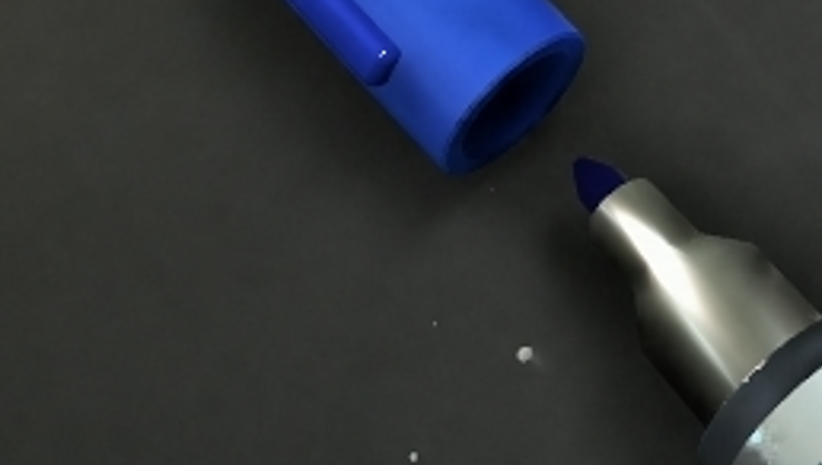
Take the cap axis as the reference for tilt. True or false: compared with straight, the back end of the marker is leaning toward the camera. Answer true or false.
true
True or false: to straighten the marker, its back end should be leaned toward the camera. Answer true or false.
false
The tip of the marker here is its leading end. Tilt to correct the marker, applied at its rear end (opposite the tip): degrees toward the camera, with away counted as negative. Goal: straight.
-11°
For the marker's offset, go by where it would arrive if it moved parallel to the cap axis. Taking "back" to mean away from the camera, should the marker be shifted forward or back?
forward
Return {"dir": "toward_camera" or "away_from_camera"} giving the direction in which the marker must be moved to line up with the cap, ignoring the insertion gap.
{"dir": "toward_camera"}
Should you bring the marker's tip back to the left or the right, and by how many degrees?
The left, 2°
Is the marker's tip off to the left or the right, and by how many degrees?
The right, 2°
